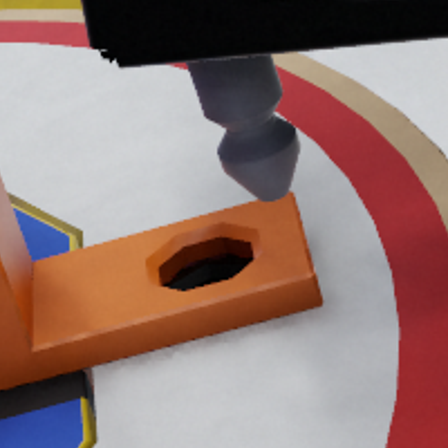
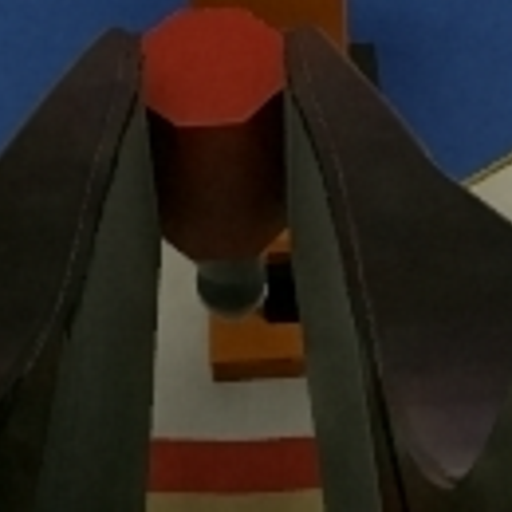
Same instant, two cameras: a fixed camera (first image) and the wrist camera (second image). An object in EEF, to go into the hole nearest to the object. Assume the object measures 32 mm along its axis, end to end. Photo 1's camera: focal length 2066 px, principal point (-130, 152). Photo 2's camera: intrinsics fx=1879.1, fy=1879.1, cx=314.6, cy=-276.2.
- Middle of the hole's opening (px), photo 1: (203, 257)
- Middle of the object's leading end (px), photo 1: (274, 196)
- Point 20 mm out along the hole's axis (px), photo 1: (130, 32)
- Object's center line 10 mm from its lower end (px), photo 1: (235, 80)
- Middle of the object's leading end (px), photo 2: (234, 312)
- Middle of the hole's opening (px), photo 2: (284, 282)
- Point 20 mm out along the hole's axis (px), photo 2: (275, 142)
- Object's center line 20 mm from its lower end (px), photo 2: (219, 161)
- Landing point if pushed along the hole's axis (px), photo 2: (238, 350)
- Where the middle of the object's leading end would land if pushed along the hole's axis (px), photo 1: (294, 260)

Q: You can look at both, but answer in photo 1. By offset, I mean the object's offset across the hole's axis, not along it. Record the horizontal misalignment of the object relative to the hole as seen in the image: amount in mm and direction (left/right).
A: 6.5 mm right

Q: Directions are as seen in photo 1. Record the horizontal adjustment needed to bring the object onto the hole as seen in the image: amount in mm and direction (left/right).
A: 6.5 mm left

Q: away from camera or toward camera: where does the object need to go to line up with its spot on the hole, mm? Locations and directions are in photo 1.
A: away from camera, 4.7 mm

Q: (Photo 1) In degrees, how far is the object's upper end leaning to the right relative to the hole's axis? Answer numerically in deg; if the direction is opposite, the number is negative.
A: -1

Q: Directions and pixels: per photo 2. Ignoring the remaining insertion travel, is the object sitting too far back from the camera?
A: No.

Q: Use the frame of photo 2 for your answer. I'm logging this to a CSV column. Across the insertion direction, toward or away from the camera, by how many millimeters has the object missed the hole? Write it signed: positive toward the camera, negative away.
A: 6.6

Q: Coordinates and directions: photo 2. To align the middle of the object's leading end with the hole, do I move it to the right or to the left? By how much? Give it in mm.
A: 4.6 mm right

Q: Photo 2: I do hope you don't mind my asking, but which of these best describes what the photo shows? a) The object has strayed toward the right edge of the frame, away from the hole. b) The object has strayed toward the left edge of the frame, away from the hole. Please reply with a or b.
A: b
